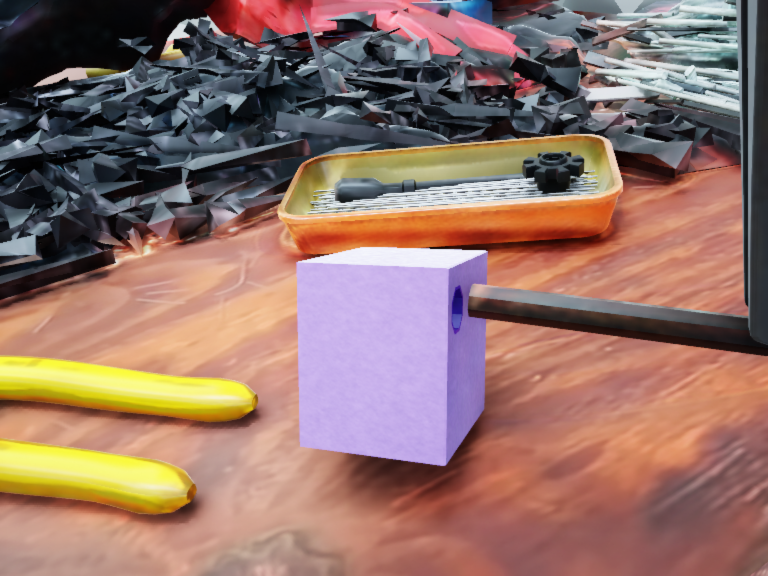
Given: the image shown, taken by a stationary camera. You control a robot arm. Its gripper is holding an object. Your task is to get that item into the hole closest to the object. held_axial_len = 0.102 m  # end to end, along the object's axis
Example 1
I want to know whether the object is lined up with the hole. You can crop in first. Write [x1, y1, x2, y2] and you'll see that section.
[390, 210, 570, 390]
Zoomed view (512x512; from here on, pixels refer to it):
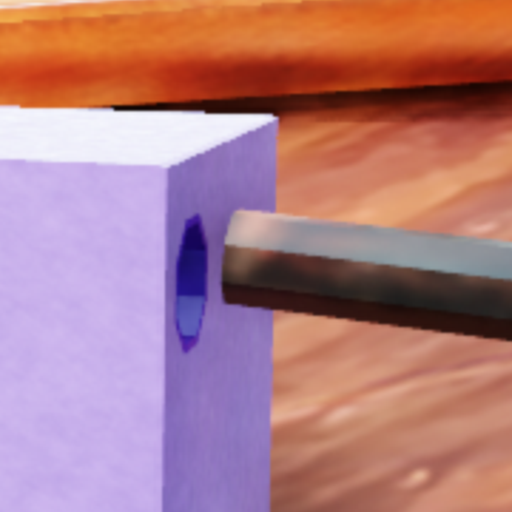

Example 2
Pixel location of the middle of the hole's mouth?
[191, 283]

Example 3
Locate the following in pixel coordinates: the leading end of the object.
[231, 256]

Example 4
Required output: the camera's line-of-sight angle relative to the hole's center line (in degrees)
77

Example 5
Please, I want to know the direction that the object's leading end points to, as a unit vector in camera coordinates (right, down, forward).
[-0.95, -0.12, 0.30]

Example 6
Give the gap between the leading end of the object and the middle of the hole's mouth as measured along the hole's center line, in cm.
0.3

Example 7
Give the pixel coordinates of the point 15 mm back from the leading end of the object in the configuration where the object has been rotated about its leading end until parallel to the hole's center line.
[421, 266]

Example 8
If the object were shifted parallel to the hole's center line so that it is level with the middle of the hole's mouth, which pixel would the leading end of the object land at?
[188, 253]

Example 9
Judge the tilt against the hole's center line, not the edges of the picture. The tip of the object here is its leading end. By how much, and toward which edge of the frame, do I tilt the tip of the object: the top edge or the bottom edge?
4° toward the bottom edge

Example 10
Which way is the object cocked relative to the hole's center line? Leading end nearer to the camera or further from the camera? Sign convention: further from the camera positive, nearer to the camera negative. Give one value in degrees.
-2

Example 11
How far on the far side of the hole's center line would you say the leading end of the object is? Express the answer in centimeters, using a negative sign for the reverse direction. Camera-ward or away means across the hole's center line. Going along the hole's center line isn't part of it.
-0.2
